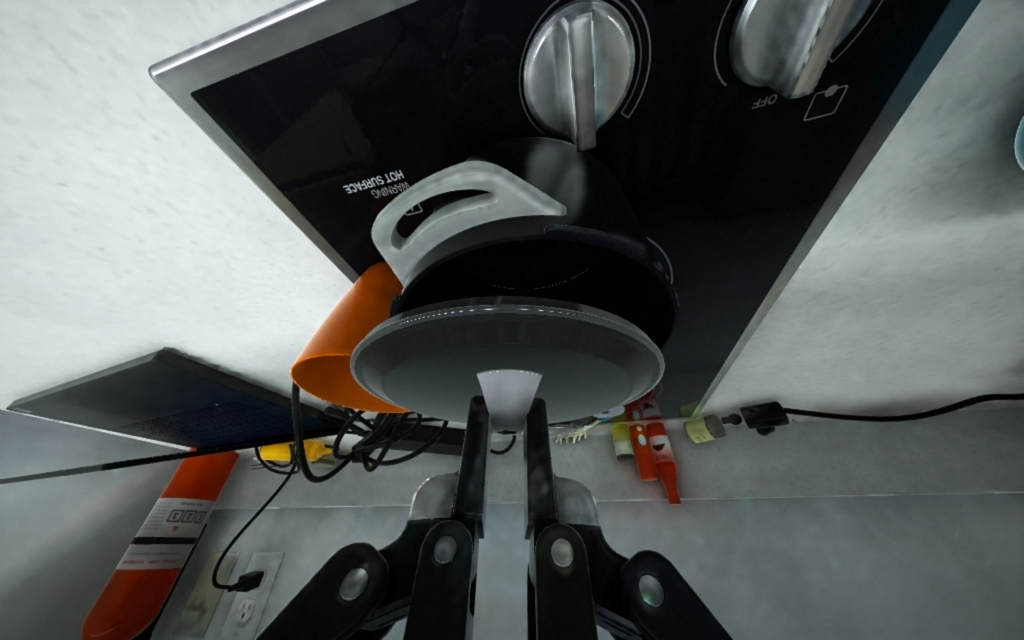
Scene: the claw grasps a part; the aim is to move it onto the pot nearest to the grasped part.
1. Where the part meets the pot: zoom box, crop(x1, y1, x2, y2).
crop(140, 0, 740, 600)
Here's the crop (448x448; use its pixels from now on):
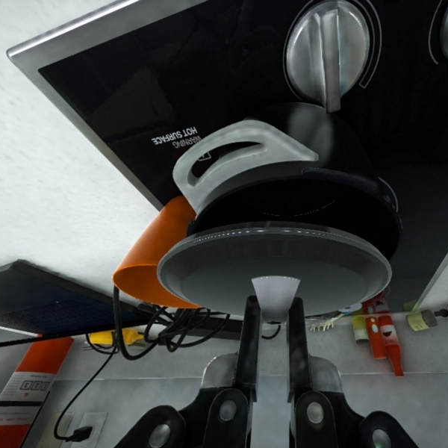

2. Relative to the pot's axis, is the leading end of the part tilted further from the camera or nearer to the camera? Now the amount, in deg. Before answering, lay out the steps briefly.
If it were straight, the part would be seen about 64° from end-on
It's seen about 69° from end-on
Its tail end leans 69 - 64 = 5° further from the camera, so its leading end points nearer to the camera
So: 5° nearer

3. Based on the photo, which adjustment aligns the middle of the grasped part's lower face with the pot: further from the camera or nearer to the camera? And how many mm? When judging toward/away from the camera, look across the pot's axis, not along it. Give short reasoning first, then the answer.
Leading end at (274, 282), pot at (293, 257)
Gap along the axis ≈ 15.0 mm
Pushed straight on, it lands at (275, 258)
Its miss has a component of 0.4 px further from the camera
Scale that way ≈ 0.92 px/mm
Offset = 0.4 / 0.92 = 0.4 mm
So: 0.4 mm nearer

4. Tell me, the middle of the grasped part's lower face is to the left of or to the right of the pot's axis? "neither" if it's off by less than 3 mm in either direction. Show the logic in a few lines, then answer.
Leading end at (274, 282), pot at (293, 257)
Gap along the axis ≈ 15.0 mm
Pushed straight on, it lands at (275, 258)
Its miss has a component of 18.5 px to the left
Scale that way ≈ 1.74 px/mm
Offset = 18.5 / 1.74 = 10.6 mm
So: left
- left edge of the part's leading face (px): (174, 283)
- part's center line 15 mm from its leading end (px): (274, 310)
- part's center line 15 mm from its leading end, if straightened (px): (274, 309)
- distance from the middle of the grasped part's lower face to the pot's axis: 10.7 mm
